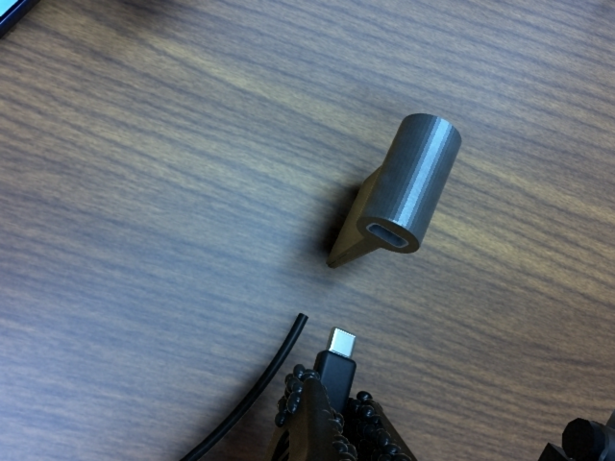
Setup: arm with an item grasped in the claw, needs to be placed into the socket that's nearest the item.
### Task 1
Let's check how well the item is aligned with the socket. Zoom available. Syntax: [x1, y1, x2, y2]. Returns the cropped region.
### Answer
[250, 190, 490, 430]
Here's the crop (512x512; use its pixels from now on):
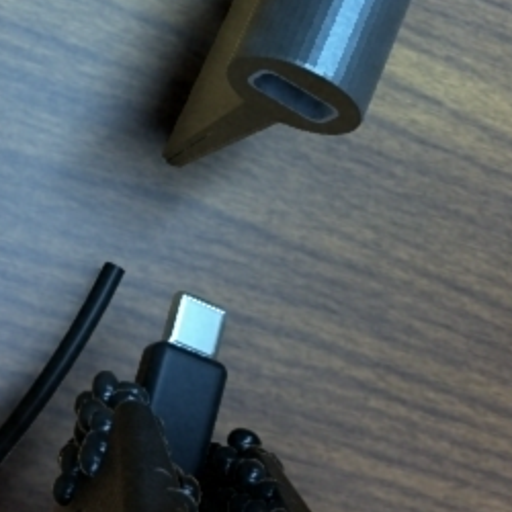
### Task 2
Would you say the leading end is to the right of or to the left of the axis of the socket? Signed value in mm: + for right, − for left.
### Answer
0
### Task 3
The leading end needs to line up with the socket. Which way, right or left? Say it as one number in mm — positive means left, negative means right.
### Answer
0
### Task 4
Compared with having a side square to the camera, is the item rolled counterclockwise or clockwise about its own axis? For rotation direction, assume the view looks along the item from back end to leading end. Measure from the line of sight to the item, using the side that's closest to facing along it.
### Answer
Clockwise
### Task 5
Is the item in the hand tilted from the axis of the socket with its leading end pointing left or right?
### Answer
Left
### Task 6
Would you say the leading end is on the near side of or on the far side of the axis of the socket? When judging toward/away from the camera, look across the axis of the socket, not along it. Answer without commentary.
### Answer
Near side
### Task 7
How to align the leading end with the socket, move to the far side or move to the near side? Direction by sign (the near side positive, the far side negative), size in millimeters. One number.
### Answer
-2
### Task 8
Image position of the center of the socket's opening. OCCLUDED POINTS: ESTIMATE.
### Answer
[292, 96]
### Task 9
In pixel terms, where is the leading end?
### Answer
[202, 299]
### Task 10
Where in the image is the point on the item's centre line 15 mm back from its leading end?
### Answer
[173, 407]
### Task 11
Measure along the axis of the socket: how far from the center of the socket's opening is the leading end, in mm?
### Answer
34 mm
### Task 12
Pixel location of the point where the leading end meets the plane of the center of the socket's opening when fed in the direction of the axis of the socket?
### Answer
[292, 91]
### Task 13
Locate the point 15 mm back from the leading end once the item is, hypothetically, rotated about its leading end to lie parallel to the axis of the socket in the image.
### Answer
[158, 402]
